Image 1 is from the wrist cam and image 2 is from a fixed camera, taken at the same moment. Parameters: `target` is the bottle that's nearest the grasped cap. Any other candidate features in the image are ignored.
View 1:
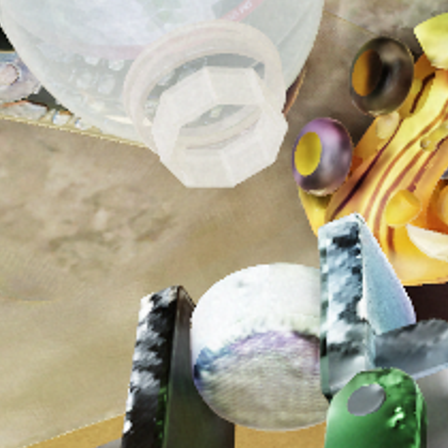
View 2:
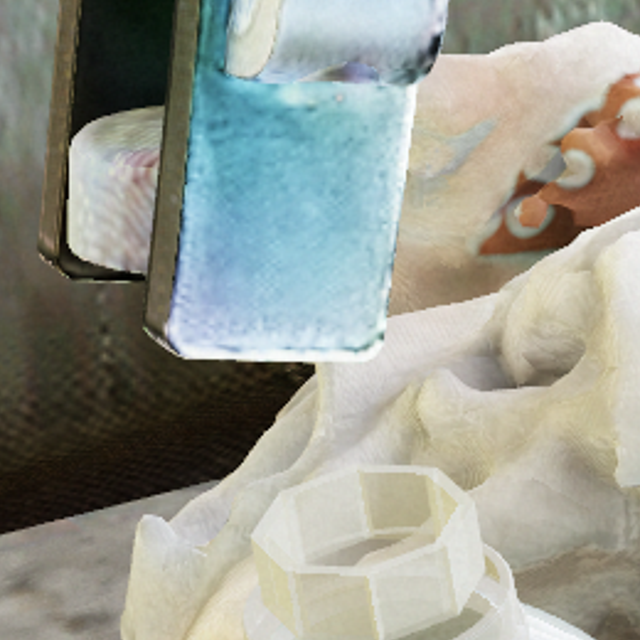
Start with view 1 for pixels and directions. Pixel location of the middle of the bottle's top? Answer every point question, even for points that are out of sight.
(225, 143)
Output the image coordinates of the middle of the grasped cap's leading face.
(278, 325)
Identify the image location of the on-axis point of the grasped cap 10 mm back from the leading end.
(280, 375)
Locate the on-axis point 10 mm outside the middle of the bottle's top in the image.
(241, 187)
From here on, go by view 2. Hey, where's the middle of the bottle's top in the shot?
(362, 518)
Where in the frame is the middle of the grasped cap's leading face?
(212, 243)
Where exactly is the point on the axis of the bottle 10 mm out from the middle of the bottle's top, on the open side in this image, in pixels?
(346, 428)
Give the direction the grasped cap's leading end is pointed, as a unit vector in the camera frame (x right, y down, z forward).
[0.02, 0.96, 0.26]
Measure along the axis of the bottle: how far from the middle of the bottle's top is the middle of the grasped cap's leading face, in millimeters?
31.2 mm
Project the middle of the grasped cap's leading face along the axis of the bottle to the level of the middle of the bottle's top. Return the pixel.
(266, 529)
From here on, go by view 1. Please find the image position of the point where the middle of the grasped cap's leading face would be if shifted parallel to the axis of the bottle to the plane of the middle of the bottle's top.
(227, 181)
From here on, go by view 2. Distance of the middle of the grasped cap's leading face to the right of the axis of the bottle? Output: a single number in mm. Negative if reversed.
-9.2
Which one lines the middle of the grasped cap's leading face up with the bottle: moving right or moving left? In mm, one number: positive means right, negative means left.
9.2
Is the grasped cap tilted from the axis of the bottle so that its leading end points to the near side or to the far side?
Near side
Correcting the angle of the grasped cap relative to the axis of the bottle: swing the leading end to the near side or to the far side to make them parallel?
Far side
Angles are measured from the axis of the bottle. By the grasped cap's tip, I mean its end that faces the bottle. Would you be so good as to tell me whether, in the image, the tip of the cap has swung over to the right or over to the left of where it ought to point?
It has swung 9° over to the left.
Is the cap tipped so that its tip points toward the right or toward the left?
Its tip points toward the left.
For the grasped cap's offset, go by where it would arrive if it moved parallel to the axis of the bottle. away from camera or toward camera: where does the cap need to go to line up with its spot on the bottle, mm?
toward camera, 1.3 mm
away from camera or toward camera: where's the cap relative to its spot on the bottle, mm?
away from camera, 1.3 mm
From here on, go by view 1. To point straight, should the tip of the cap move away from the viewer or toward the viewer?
toward
